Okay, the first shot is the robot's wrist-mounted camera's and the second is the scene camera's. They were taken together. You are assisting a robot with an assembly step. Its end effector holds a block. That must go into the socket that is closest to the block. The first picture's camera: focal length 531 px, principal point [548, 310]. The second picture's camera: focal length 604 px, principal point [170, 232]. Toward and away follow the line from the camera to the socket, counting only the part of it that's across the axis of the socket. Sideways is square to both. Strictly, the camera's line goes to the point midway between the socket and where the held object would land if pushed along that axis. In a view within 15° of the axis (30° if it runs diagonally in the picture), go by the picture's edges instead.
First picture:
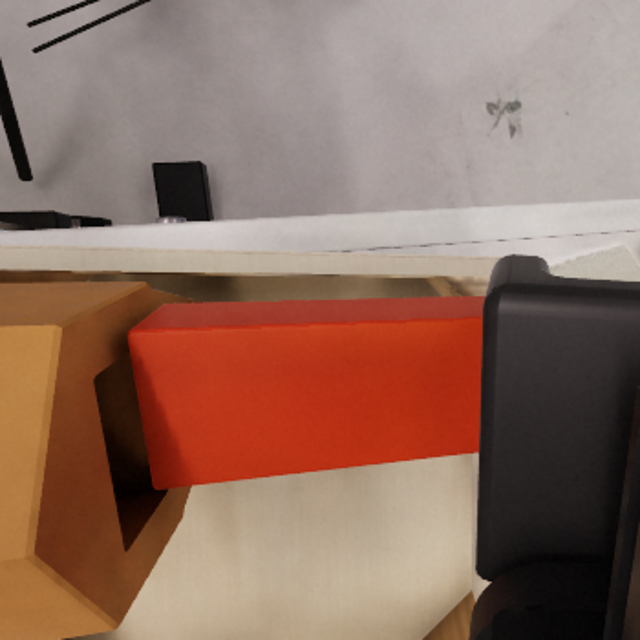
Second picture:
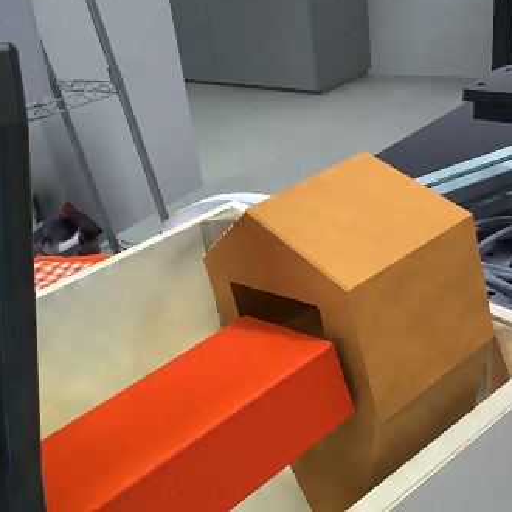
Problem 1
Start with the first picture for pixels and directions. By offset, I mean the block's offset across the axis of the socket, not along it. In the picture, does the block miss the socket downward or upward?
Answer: It misses upward in the picture.
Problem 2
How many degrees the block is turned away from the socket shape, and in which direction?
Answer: 2° counterclockwise
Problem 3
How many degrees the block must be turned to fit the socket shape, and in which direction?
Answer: 2° clockwise
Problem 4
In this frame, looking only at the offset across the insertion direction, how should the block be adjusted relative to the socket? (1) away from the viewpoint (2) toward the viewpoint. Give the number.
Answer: 2
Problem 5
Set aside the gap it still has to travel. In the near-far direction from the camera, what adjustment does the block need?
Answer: Move it nearer the camera.
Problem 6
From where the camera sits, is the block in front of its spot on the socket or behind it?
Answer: behind
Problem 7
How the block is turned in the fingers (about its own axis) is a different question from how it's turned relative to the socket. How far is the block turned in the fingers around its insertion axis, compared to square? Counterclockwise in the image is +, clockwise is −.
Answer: -3°
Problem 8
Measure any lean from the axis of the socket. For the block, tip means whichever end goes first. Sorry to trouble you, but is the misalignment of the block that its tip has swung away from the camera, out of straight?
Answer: No
